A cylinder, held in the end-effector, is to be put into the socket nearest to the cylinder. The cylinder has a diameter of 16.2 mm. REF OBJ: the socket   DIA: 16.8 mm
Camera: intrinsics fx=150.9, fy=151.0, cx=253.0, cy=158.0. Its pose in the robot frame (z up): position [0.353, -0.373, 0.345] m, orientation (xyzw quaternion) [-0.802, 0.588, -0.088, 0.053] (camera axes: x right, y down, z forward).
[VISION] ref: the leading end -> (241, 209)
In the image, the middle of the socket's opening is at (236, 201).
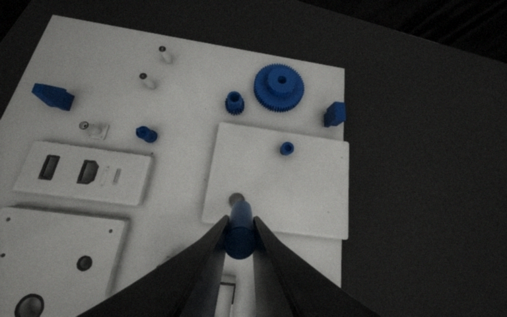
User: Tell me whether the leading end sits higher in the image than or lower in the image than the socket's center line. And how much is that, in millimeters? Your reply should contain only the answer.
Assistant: 5 mm lower

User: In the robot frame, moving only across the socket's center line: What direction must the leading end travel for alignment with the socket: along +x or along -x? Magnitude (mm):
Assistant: 3 mm +x

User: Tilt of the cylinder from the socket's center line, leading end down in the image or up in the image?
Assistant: up

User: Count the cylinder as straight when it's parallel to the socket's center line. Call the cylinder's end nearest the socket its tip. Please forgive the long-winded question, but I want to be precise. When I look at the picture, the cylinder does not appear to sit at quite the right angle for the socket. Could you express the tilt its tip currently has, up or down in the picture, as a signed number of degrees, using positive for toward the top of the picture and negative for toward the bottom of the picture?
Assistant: +10.2°

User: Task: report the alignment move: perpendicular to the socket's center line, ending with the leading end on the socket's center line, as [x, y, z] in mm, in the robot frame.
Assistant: [2.9, 6.1, 0.0]

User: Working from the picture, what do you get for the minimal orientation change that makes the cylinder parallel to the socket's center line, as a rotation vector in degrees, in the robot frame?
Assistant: [-2, 10, 0]
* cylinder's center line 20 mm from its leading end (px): (241, 219)
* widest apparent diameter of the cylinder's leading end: 20 px
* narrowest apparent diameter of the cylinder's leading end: 19 px
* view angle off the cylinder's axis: 18.1°
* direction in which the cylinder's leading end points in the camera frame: [-0.06, 0.01, 1.00]

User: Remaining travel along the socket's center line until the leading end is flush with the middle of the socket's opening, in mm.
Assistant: Hard to tell from nearly end-on: roughly 15 to 32 mm. A look from the side would help.
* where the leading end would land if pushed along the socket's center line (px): (241, 205)
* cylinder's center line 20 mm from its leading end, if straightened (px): (241, 214)
